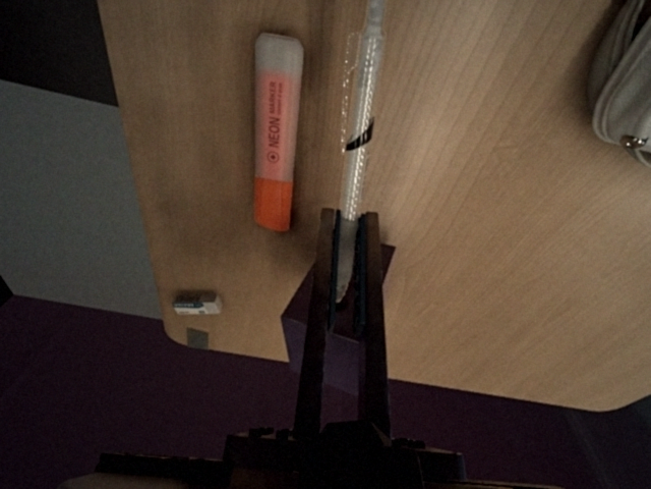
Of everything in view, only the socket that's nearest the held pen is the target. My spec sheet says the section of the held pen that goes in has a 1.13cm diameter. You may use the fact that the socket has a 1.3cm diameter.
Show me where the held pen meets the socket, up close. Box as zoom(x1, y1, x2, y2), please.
zoom(270, 230, 380, 340)
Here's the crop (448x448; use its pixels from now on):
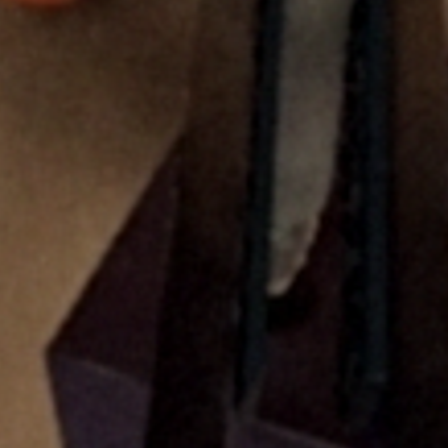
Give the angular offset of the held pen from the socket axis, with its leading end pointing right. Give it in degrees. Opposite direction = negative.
-5
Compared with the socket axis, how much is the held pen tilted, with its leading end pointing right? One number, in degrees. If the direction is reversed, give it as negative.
-5
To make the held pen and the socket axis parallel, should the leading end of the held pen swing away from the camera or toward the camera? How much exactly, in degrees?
away, 4°
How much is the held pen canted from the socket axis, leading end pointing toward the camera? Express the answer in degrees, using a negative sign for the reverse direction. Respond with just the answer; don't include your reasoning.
4
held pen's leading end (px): (274, 284)
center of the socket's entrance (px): (274, 295)
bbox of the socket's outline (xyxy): [230, 261, 318, 331]
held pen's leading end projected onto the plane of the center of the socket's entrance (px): (274, 293)
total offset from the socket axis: 0.0 cm
